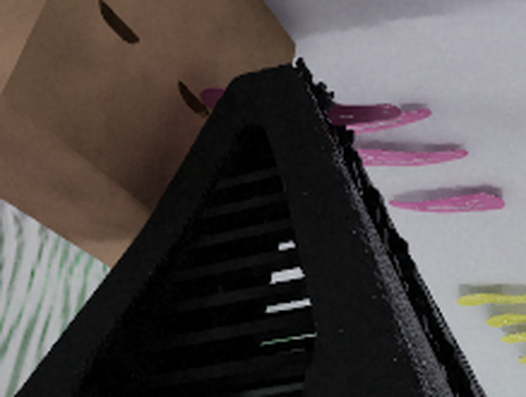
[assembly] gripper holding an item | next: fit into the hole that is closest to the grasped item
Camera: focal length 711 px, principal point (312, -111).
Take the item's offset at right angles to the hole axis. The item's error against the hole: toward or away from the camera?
Toward

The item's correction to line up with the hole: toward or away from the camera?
Away

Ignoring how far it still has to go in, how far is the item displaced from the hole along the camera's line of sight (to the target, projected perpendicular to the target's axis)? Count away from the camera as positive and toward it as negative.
-2 mm

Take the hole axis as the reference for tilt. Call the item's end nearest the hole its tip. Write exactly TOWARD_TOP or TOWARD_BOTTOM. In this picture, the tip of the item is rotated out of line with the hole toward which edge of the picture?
TOWARD_TOP

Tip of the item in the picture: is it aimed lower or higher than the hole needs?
higher

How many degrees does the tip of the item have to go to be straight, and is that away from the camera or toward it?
4.5°, toward the camera

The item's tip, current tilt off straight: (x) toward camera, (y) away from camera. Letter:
y
